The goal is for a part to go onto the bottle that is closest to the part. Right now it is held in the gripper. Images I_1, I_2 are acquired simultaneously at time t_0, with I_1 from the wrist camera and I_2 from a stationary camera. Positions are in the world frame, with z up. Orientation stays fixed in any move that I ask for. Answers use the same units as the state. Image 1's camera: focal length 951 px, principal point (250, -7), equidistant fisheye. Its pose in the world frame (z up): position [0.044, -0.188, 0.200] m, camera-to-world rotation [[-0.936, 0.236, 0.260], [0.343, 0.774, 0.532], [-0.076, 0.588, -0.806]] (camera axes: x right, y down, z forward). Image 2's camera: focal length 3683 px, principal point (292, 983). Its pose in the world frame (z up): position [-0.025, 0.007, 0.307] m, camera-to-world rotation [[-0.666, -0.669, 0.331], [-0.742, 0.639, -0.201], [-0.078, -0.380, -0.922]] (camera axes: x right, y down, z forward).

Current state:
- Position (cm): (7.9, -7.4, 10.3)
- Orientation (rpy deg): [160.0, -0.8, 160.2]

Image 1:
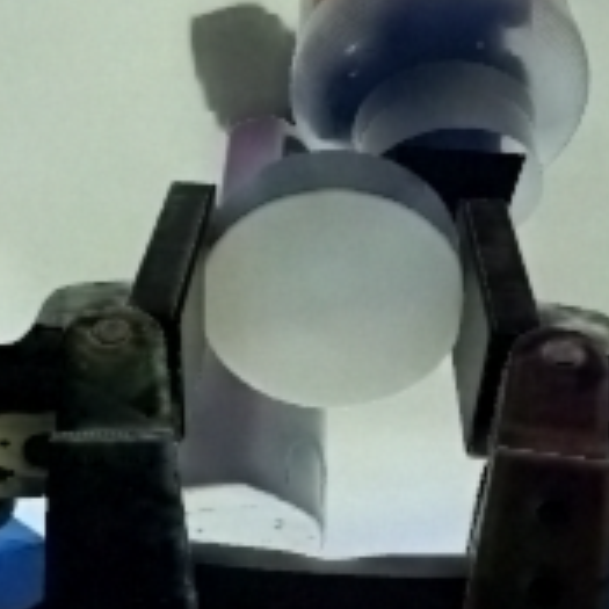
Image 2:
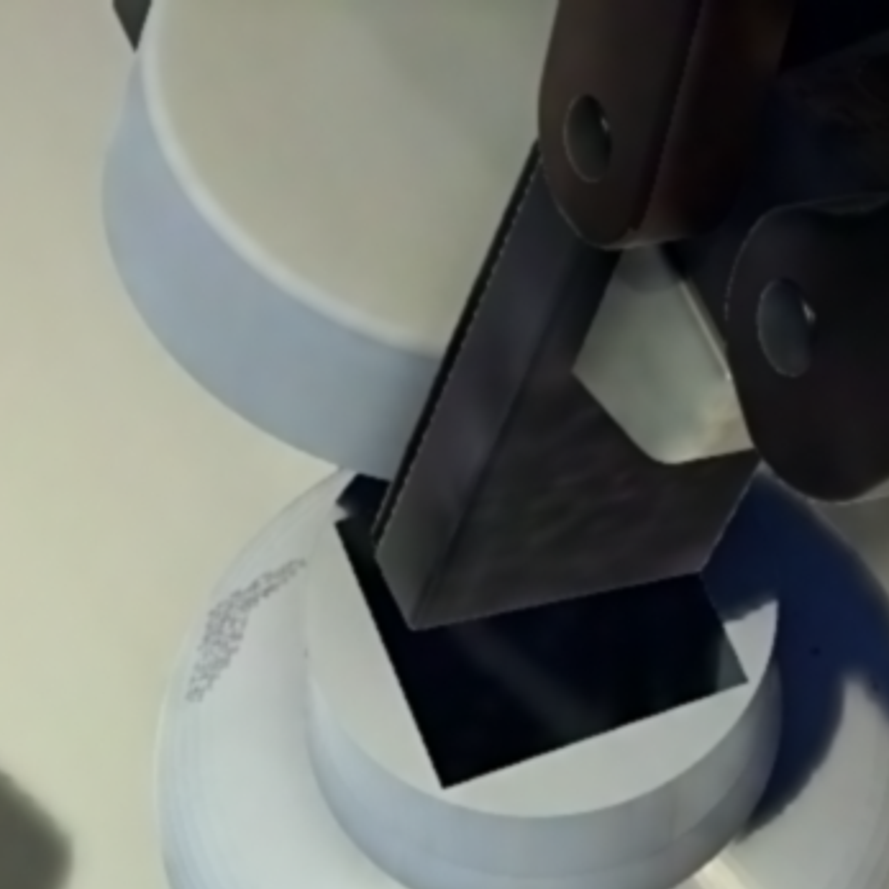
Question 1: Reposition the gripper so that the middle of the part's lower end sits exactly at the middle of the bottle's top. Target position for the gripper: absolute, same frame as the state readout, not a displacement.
(6.0, -6.8, 8.8)
